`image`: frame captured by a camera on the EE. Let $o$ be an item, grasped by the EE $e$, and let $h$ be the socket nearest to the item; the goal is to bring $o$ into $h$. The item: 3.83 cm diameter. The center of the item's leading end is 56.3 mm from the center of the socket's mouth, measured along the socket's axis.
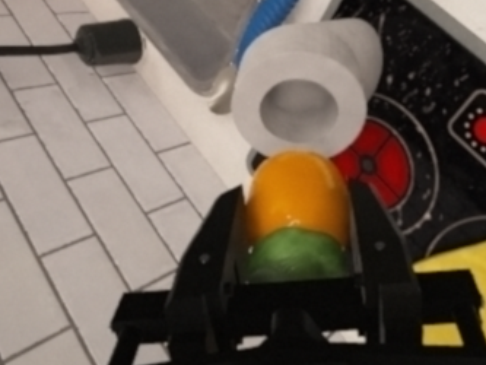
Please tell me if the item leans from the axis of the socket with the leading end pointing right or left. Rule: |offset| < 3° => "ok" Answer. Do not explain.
ok
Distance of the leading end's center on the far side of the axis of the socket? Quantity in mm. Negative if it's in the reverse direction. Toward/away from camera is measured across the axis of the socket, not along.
-10
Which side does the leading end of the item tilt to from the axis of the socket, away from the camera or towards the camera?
Towards
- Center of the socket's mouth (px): [298, 112]
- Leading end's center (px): [298, 172]
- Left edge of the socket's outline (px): [259, 111]
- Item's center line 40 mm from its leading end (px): [297, 265]
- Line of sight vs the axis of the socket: 35°
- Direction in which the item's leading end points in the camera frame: [-0.01, -0.67, 0.74]
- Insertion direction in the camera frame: [0.00, -0.56, 0.83]
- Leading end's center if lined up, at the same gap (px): [296, 190]
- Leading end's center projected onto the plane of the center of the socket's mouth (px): [300, 95]
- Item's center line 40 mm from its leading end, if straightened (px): [296, 255]
